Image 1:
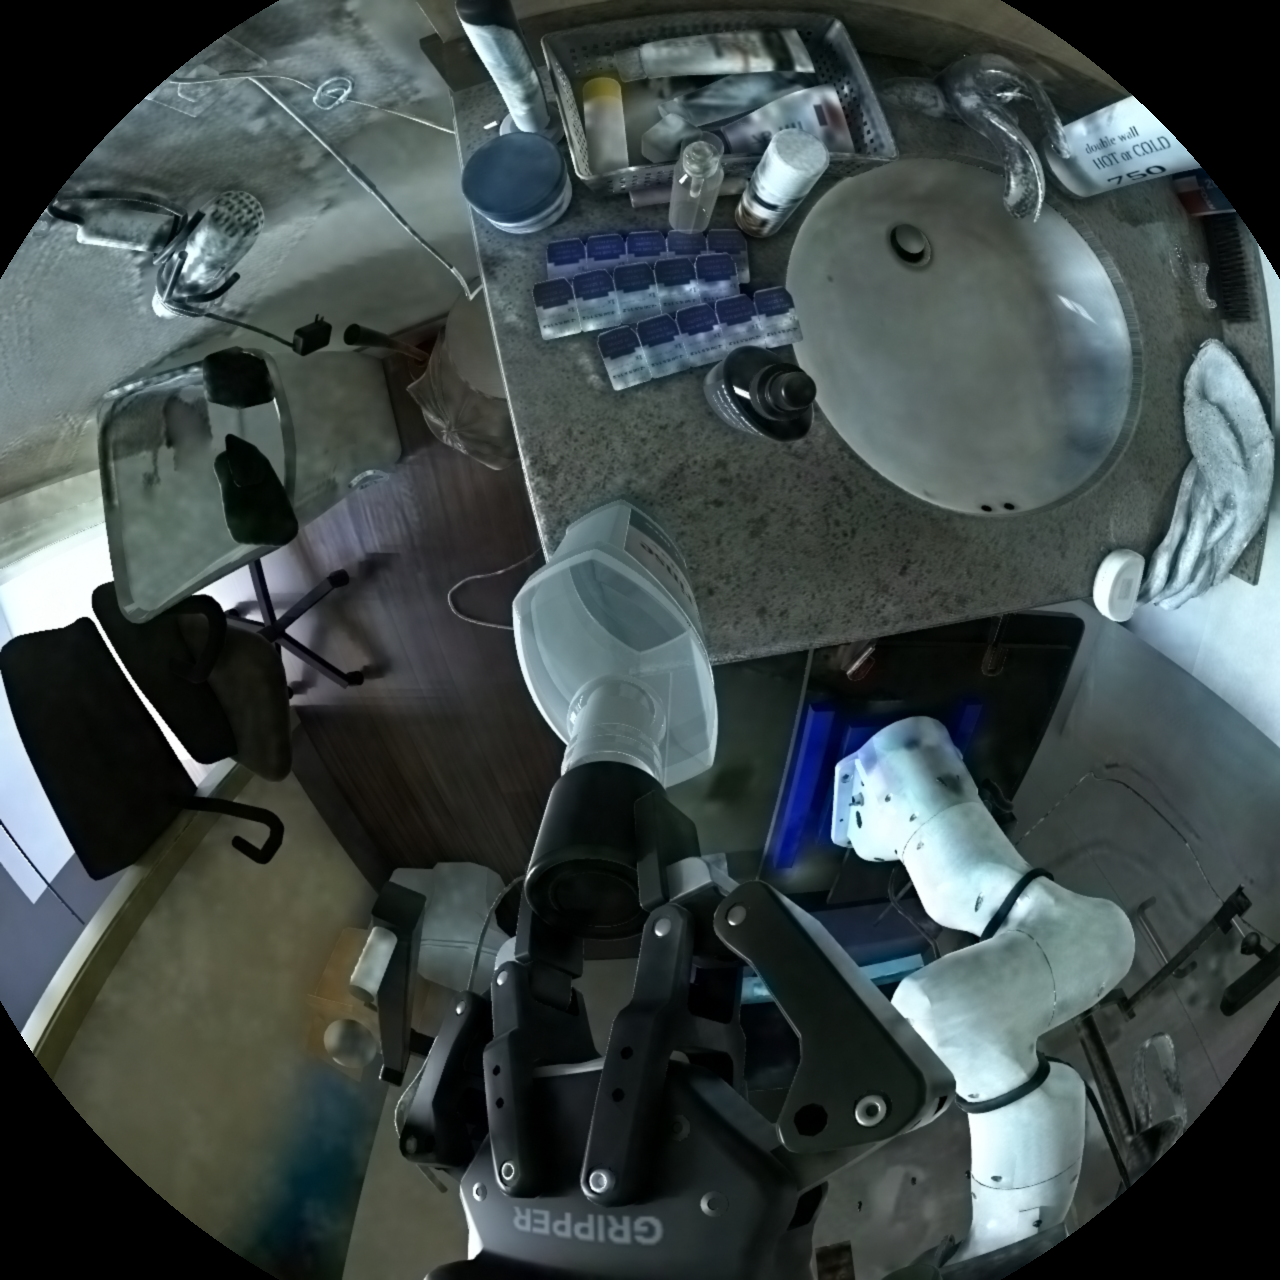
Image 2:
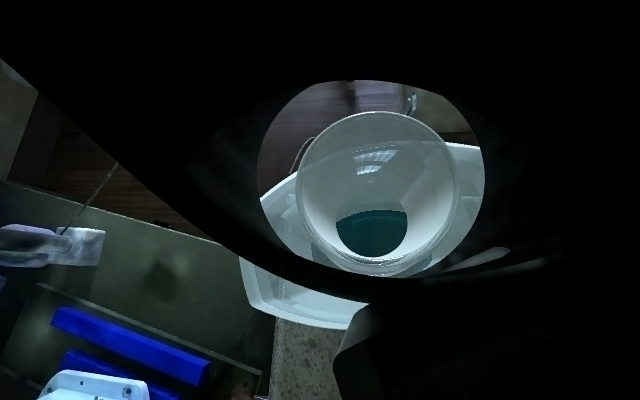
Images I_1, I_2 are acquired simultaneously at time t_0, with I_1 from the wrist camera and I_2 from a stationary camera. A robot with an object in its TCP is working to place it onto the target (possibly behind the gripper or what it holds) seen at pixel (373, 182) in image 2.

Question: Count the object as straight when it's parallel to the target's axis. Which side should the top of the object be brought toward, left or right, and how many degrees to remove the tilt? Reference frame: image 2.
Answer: Left, 4°
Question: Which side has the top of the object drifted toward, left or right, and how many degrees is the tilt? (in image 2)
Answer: Right, 4°
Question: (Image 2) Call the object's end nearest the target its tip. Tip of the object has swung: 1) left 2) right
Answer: 1
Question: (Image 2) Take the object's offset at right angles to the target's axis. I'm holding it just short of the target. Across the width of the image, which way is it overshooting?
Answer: To the left.
